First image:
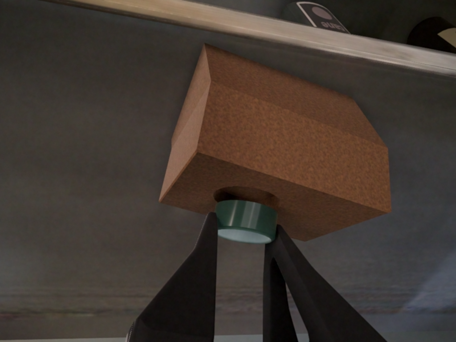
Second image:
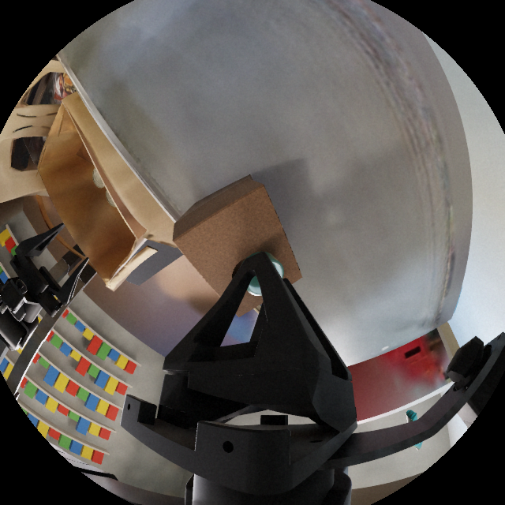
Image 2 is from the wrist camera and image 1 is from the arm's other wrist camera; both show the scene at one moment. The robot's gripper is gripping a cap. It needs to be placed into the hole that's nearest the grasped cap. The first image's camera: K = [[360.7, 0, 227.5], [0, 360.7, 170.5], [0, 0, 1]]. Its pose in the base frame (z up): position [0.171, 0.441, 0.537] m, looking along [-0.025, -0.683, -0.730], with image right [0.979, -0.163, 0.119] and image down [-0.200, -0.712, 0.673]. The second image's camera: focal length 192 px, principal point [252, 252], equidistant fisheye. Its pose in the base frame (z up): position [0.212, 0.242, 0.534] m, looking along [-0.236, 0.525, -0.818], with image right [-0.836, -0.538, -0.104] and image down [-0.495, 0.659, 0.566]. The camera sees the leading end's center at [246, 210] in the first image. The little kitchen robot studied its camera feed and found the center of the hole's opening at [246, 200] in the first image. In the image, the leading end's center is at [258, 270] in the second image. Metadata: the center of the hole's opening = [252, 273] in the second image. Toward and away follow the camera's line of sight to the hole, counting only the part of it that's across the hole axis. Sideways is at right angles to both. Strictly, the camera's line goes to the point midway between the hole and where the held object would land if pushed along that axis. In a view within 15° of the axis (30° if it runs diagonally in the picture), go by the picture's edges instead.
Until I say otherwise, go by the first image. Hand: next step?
Swing the cap's back end 3.8° toward the viewer, pivoting on its leading end. Move the cap 5.2 mm toward the viewer. Then slide it straight in.

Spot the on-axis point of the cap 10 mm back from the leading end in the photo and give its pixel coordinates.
[243, 232]

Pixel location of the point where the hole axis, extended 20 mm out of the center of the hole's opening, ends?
[240, 245]

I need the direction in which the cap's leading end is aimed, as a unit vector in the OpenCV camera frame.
[0.15, -0.91, 0.37]

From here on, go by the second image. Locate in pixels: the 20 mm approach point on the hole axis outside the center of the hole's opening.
[263, 291]

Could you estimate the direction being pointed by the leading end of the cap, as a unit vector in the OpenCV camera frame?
[-0.38, -0.41, 0.83]

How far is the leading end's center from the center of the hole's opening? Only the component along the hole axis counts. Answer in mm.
2.7 mm

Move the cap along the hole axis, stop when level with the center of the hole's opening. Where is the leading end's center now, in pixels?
[257, 267]

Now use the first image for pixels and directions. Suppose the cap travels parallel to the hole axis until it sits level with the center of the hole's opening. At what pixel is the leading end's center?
[247, 205]
